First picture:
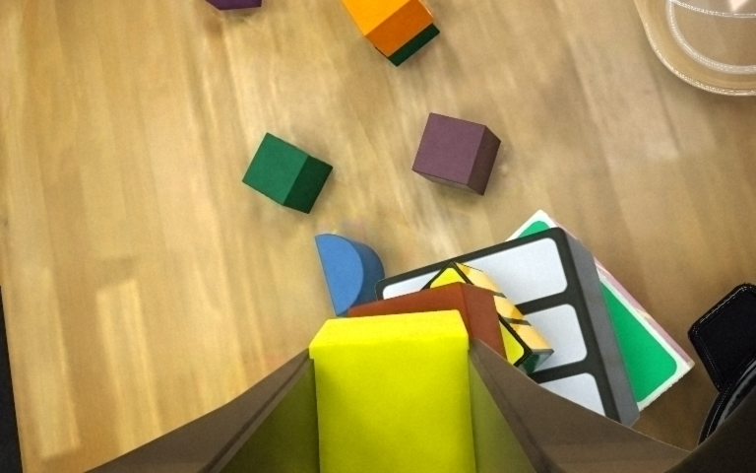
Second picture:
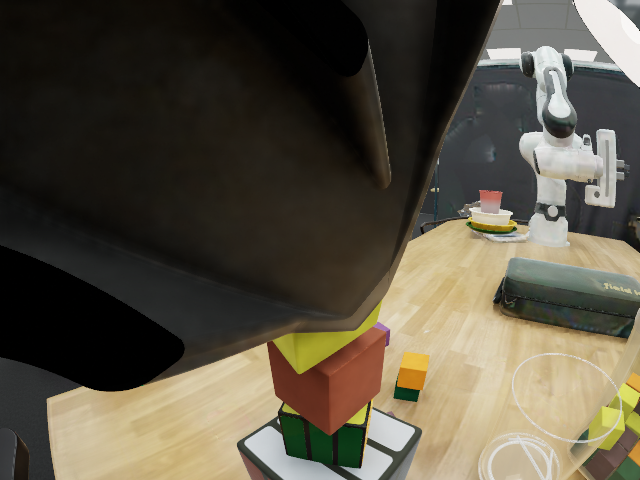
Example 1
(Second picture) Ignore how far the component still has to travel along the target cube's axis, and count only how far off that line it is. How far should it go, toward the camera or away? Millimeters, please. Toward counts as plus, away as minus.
-1.9 mm
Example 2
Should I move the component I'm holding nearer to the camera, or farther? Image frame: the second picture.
I should move it farther.
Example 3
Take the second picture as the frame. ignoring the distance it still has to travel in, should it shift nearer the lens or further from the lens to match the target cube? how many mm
further from the lens, 1.9 mm
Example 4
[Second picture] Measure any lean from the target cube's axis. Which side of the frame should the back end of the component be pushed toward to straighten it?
Left
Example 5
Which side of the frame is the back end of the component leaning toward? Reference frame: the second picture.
Right
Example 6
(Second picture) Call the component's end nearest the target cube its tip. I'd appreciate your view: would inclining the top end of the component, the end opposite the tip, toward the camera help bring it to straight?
No
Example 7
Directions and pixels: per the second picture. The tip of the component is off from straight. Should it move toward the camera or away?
toward
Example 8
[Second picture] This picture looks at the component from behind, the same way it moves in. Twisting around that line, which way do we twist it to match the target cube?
Counterclockwise.
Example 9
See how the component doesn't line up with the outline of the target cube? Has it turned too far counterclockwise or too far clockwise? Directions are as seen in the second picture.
clockwise
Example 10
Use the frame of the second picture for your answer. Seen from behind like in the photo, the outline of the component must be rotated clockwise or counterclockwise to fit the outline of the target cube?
counterclockwise
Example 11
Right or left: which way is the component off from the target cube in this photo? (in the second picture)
It's off to the left.
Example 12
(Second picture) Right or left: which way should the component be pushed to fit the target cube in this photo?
It should be pushed to the right.
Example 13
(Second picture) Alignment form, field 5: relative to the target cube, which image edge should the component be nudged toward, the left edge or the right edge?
Right edge
